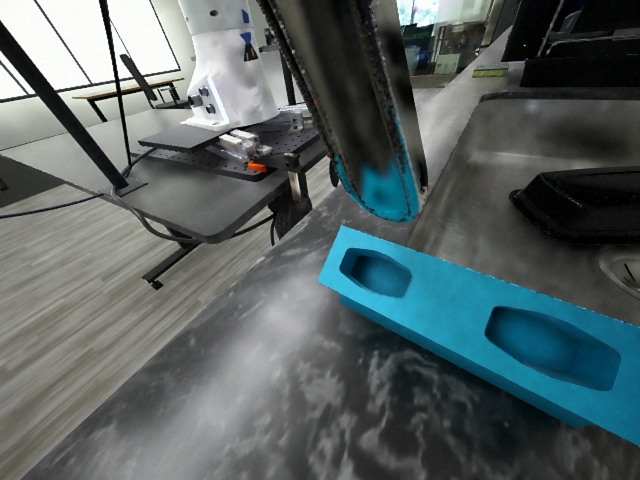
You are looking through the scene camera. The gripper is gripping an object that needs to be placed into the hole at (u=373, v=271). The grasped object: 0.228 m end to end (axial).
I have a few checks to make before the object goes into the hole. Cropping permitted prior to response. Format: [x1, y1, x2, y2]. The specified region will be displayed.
[130, 0, 490, 360]
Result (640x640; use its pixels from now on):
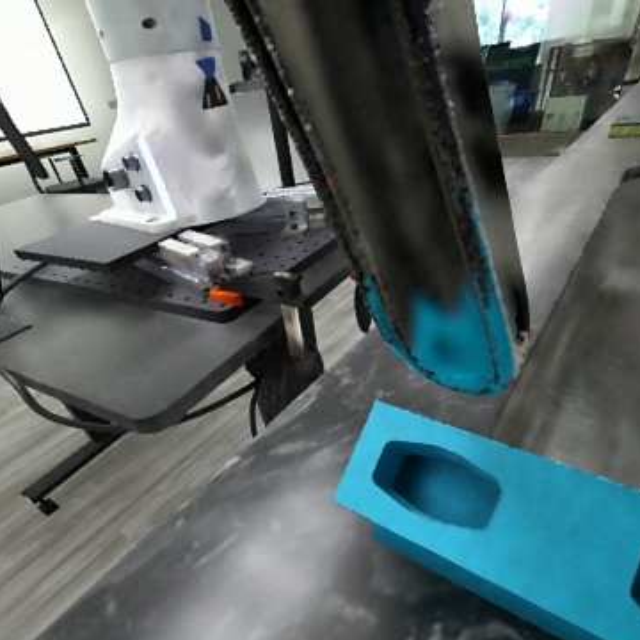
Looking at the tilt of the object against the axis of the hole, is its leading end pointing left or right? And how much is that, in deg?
left, 0.2°
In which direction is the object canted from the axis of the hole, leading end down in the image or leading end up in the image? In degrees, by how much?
up, 3.0°
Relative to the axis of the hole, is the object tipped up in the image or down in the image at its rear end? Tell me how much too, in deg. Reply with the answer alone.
down, 3.0°
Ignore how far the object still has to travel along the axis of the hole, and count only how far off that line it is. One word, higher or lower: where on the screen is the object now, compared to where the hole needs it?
higher
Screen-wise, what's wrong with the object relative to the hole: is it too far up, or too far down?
It's too far up on the screen.
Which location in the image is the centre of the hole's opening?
[432, 482]
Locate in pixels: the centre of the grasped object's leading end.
[463, 375]
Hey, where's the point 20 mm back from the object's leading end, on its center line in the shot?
[449, 331]
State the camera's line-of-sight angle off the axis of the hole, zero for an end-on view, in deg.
11.9°
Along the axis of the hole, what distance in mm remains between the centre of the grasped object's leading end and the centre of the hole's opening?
Hard to tell from nearly end-on: about 5 to 16 mm. A side view would help.
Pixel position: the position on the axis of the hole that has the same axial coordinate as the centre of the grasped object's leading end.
[420, 474]
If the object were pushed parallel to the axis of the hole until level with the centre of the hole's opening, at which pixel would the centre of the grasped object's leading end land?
[469, 396]
